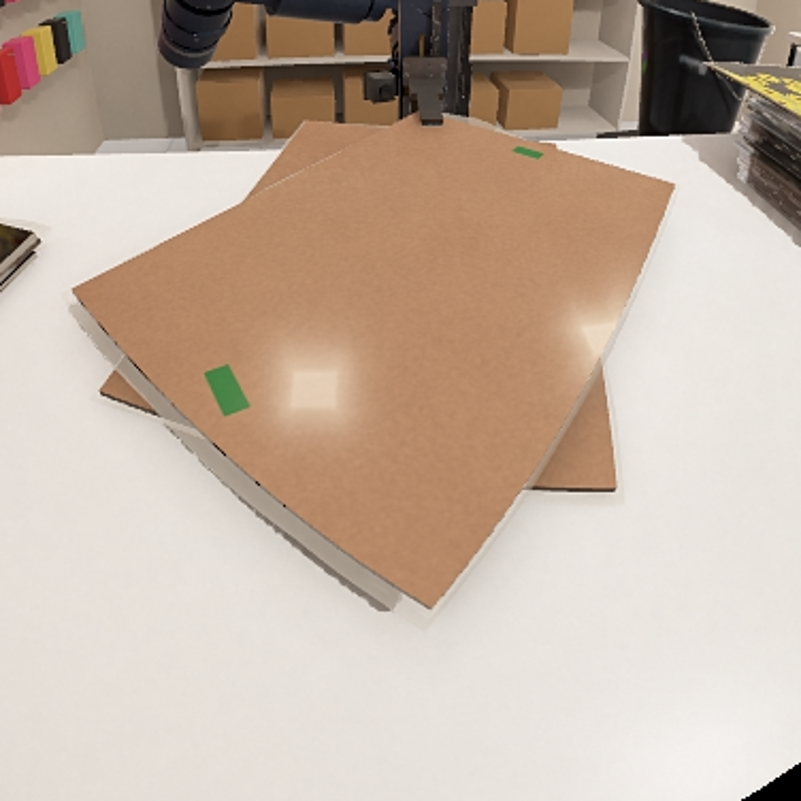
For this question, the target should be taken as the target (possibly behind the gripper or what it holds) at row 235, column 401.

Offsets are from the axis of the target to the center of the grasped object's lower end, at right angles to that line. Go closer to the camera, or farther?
Farther.
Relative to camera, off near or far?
Near
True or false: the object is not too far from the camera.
True
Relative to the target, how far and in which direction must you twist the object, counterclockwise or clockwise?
Twist it 27° counterclockwise.
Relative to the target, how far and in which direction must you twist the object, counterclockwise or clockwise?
Twist it 27° counterclockwise.
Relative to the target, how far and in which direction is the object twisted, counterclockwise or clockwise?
It's twisted 27° clockwise.
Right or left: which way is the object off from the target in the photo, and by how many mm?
Right, 16.1 mm
